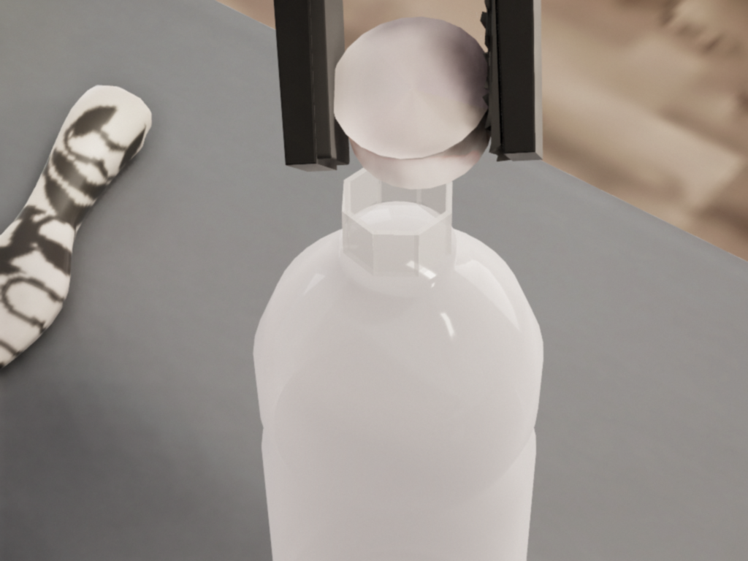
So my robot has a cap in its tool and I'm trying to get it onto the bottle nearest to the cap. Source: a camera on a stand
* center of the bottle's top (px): (397, 196)
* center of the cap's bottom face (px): (420, 125)
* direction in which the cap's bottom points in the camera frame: [0.14, 0.43, 0.89]
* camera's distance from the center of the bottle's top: 47.2 cm
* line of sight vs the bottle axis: 46.4°
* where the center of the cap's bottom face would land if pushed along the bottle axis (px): (420, 195)

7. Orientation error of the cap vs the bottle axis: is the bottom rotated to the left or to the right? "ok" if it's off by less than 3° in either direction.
right

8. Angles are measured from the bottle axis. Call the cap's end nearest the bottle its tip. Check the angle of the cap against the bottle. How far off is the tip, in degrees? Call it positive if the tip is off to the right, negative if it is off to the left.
+7.2°

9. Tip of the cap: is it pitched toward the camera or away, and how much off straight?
Away, 18.7°

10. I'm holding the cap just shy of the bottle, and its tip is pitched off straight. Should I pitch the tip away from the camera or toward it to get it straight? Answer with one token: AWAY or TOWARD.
TOWARD
